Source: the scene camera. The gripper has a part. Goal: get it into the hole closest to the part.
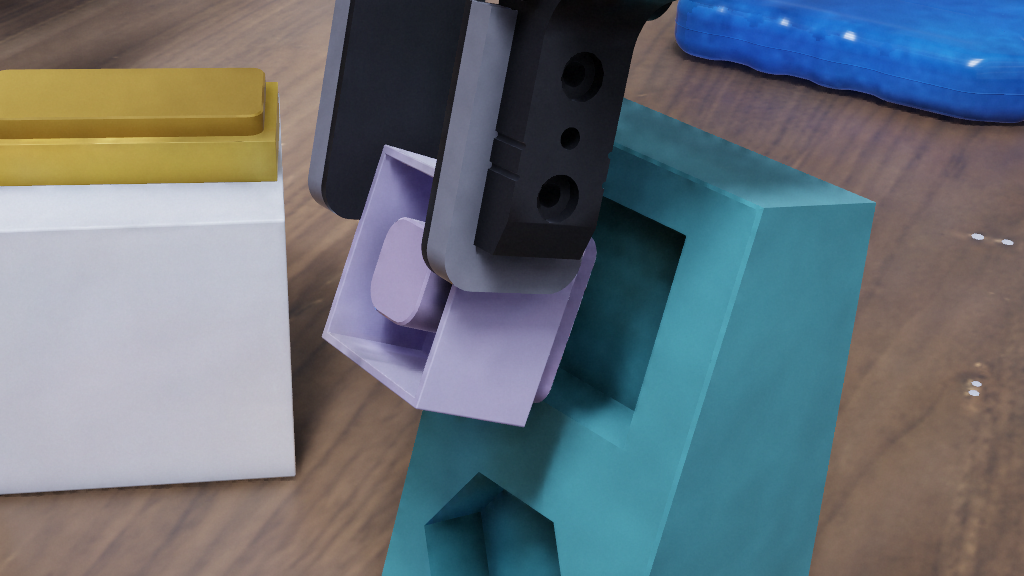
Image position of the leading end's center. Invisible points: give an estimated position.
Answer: (527, 299)
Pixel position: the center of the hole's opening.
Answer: (569, 299)
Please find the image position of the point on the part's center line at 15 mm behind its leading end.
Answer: (448, 281)
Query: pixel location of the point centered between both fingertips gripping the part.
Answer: (440, 202)
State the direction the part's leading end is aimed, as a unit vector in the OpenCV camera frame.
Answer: [0.79, 0.19, 0.58]
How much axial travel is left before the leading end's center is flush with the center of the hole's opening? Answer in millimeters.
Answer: 7.3 mm
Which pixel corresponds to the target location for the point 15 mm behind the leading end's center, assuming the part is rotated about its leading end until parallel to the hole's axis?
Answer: (459, 307)
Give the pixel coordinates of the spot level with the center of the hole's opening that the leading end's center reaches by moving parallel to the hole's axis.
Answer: (558, 296)
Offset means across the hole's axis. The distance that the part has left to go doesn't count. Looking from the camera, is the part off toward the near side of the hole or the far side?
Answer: Far side
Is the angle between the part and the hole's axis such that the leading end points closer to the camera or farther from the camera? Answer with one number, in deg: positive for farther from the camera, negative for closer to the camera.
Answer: -10
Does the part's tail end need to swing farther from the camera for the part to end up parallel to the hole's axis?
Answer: no
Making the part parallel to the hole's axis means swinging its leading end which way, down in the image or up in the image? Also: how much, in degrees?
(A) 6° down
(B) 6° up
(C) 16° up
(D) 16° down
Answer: C
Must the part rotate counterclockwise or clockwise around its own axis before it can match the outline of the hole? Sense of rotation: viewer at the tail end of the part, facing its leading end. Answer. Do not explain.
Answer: clockwise
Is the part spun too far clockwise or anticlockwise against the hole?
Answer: anticlockwise
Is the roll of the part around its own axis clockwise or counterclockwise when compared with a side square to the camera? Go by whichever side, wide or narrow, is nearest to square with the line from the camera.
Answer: clockwise
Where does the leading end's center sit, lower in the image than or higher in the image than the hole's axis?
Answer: higher
